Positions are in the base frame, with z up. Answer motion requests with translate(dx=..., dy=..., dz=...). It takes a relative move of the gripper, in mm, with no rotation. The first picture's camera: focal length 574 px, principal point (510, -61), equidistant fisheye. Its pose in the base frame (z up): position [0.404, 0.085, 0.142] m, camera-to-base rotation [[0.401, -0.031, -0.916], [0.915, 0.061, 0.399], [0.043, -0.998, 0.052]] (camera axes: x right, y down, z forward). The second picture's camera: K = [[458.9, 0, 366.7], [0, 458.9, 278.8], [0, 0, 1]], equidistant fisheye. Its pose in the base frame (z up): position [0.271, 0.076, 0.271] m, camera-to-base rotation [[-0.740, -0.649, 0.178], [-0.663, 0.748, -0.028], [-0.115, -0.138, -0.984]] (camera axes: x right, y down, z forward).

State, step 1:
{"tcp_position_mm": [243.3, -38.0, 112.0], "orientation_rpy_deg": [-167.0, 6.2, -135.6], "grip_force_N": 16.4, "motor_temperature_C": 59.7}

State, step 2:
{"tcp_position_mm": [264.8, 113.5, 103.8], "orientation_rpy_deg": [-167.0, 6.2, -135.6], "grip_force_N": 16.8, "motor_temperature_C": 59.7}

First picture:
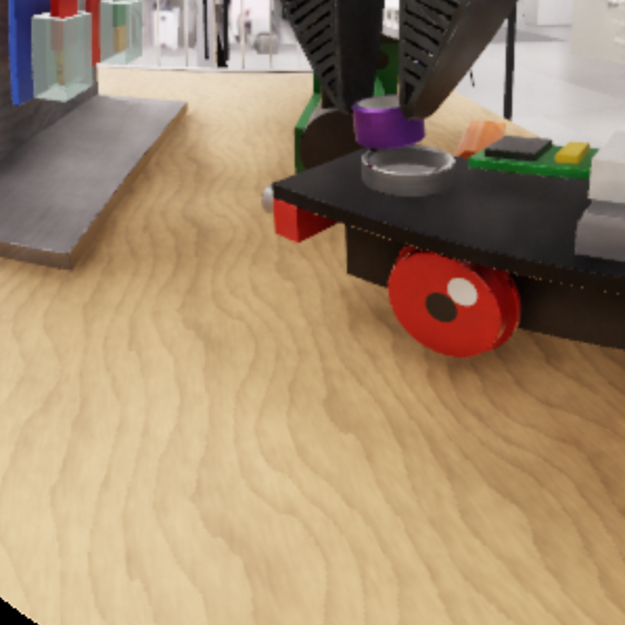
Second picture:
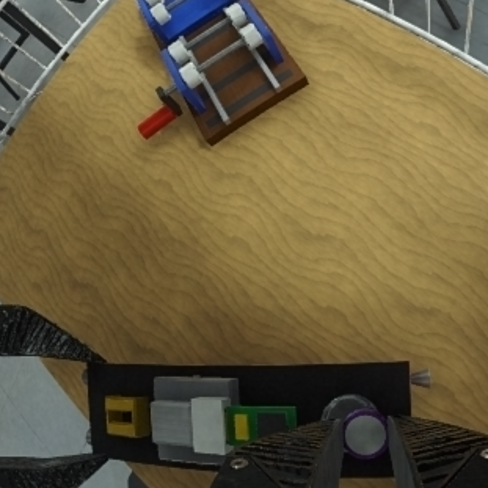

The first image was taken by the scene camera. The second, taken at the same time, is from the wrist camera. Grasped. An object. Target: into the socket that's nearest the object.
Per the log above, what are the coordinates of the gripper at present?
[264.8, 113.5, 103.8]
